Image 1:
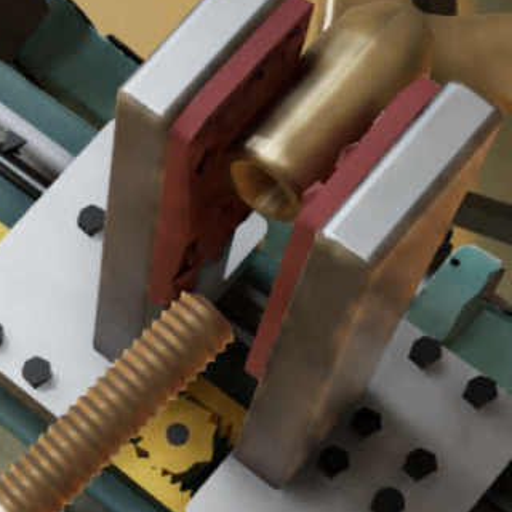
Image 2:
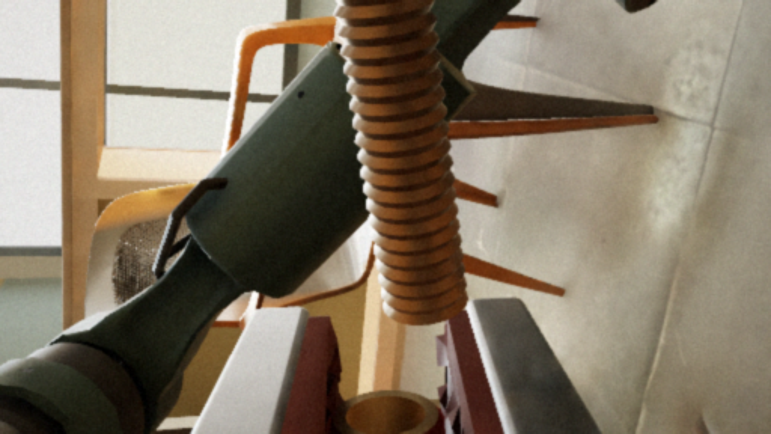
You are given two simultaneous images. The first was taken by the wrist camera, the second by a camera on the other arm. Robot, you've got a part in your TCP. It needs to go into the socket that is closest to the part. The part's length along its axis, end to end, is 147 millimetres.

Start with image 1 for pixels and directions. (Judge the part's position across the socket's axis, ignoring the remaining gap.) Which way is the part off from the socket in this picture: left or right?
right
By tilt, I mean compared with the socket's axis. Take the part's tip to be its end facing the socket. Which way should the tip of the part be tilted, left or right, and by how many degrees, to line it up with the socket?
Left, 4 degrees
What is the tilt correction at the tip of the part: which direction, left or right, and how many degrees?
Left, 4°
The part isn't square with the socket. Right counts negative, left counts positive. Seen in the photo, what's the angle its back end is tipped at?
4°
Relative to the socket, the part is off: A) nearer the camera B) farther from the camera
B
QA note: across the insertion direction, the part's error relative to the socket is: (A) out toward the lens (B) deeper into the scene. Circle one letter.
B
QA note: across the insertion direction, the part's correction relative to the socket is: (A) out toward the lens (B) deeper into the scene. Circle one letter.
A
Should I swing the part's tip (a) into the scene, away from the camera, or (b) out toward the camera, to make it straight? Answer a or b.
a
